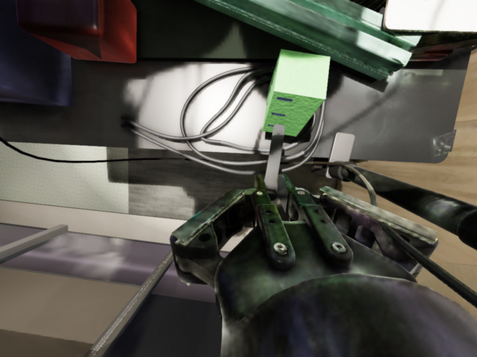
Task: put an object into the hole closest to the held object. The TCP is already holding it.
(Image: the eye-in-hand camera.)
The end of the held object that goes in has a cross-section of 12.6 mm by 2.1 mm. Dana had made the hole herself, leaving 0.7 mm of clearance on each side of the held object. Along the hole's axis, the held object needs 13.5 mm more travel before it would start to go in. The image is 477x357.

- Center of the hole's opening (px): (278, 114)
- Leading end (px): (279, 124)
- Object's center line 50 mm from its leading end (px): (272, 169)
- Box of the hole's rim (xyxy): [271, 112, 285, 116]
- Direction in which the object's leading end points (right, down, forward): [0.18, -0.98, 0.12]
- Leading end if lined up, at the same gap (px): (276, 125)
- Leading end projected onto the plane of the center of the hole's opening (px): (281, 113)
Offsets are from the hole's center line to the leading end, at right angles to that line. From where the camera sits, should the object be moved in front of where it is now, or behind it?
behind
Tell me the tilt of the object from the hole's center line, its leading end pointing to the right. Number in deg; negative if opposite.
0
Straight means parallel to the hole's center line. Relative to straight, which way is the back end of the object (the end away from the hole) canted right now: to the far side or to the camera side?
Far side
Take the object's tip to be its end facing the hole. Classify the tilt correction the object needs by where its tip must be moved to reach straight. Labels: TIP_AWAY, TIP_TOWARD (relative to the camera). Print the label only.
TIP_AWAY
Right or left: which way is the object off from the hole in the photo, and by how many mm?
Right, 3.3 mm
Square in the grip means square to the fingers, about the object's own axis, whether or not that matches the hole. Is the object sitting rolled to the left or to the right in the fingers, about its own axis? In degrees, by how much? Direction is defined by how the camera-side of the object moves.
Unclear from this view: probably between 31° left and 6° right. A closer look or another angle would help.
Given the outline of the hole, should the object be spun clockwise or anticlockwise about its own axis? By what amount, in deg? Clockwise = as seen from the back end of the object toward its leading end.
Hard to tell from this view: somewhere between 25° clockwise and 11° anticlockwise. A closer look or another angle would help.
